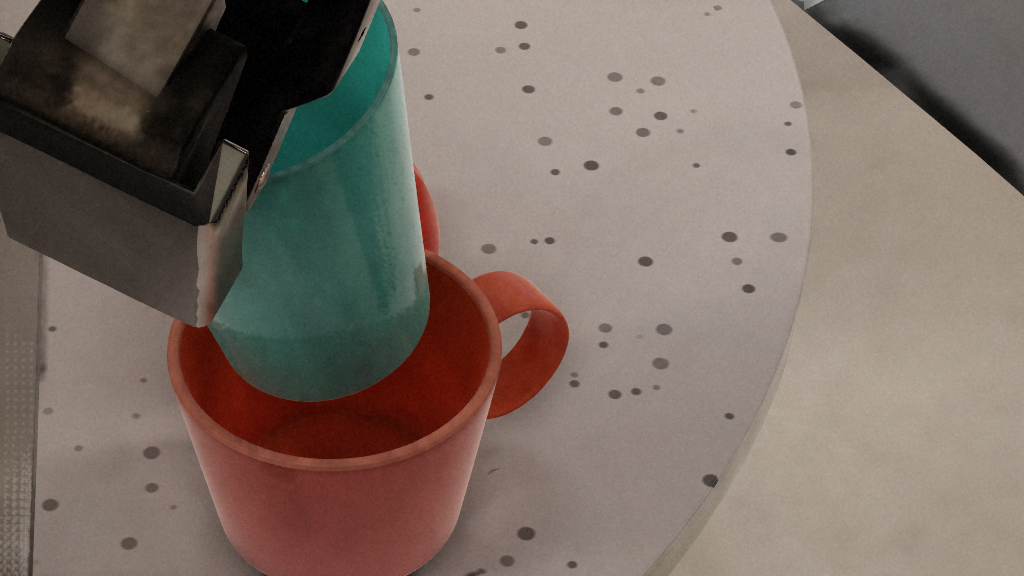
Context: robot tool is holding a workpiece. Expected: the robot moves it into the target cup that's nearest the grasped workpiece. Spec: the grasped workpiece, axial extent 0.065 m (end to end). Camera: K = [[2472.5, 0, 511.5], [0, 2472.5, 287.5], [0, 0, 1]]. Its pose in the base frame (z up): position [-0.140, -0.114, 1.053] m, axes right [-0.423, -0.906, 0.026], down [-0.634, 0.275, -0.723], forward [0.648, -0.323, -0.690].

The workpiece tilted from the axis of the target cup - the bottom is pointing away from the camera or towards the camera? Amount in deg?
8° away
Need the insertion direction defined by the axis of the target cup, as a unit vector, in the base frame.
[0.00, 0.00, -1.00]
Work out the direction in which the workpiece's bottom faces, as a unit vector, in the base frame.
[0.07, -0.22, -0.97]
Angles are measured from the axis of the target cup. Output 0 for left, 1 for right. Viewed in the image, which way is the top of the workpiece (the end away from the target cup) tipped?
0
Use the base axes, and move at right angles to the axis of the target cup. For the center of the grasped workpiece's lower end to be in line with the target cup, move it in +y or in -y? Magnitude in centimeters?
0.0 cm
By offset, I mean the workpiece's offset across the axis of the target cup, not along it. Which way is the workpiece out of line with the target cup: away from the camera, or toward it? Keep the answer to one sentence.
It is out of line away from the camera.
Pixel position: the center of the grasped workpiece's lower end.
(326,317)
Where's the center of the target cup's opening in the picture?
(334,342)
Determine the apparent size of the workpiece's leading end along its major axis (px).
215
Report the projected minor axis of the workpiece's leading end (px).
165
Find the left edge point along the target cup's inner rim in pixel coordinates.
(177,348)
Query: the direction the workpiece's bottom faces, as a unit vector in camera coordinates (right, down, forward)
[0.14, 0.60, 0.79]
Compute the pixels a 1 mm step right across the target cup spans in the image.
5.8
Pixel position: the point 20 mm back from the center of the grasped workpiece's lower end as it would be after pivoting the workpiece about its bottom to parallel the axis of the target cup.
(322,231)
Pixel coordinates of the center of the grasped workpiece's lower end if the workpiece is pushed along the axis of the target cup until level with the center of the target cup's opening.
(326,333)
